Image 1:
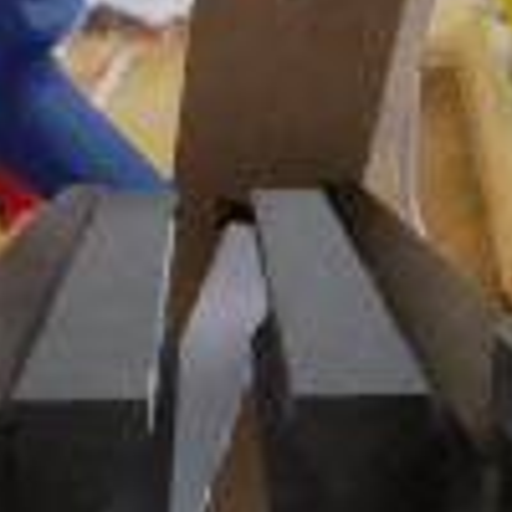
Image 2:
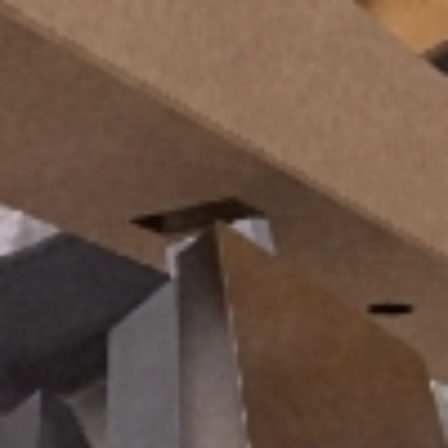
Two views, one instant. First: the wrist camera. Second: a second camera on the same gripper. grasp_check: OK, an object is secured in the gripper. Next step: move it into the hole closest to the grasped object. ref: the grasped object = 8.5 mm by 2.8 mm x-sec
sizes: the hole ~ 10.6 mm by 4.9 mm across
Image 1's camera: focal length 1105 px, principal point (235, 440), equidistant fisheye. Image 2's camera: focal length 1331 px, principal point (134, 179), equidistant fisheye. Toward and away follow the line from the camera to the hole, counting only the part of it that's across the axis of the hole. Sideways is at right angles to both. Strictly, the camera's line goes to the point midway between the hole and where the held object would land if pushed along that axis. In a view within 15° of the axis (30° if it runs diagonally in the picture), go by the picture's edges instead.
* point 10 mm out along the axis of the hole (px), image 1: (222, 265)
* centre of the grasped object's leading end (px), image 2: (215, 232)
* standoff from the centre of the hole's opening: 1.5 mm
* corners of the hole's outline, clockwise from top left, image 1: (218, 194), (298, 222), (291, 254), (213, 227)

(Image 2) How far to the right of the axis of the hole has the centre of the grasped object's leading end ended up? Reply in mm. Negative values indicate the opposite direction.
1.5

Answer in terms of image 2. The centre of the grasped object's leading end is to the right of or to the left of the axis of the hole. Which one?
right
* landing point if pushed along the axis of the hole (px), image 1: (268, 230)
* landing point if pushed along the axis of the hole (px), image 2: (215, 214)

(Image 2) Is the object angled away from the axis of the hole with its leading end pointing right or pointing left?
left

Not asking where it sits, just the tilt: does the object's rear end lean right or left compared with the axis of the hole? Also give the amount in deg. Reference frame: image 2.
right, 14.0°
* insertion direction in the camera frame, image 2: [0.05, -0.94, 0.35]

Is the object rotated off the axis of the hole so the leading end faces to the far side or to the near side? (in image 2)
near side

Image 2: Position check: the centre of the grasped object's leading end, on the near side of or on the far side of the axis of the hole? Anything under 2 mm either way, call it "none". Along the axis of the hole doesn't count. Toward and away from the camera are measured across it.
none
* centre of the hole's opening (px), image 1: (255, 224)
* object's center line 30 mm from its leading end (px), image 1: (186, 435)
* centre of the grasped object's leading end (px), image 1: (263, 236)
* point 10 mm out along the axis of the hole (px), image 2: (191, 339)
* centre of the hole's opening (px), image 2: (196, 217)
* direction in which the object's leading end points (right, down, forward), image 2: [-0.20, -0.95, 0.25]
